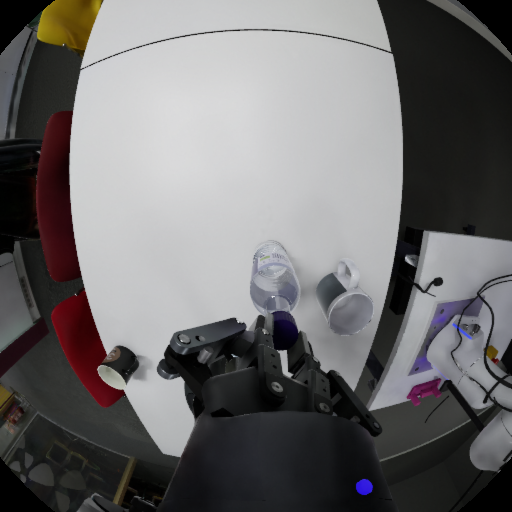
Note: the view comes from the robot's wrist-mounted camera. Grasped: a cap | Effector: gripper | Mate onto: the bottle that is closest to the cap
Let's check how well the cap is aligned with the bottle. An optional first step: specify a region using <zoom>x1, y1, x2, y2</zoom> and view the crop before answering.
<zoom>240, 270, 340, 370</zoom>
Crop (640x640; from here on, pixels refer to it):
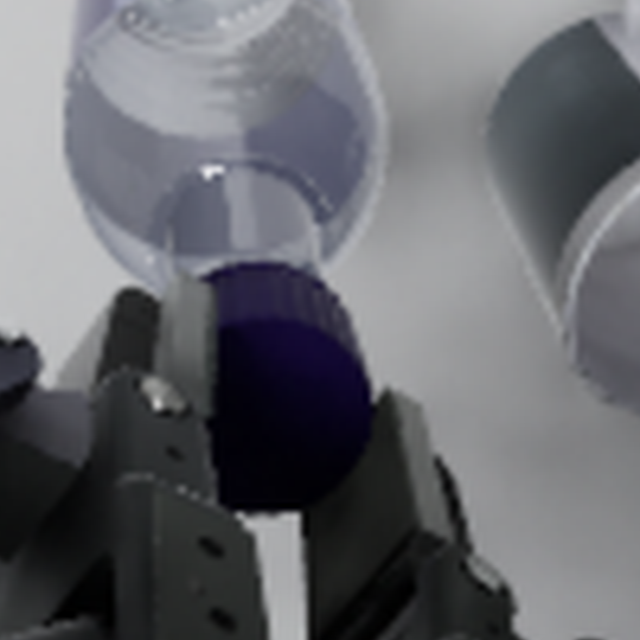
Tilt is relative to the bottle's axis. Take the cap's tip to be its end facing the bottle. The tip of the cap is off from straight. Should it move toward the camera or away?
toward
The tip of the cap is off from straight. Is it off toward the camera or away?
away
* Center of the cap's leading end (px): x=255, y=352
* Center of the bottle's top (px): x=240, y=240
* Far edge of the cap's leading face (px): x=267, y=443
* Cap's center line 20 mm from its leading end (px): x=262, y=407
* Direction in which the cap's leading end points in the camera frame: [0.05, -0.07, 1.00]
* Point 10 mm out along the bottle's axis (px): x=245, y=271
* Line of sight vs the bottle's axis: 30°
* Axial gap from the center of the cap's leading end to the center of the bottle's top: 33.9 mm
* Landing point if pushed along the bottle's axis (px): x=238, y=238
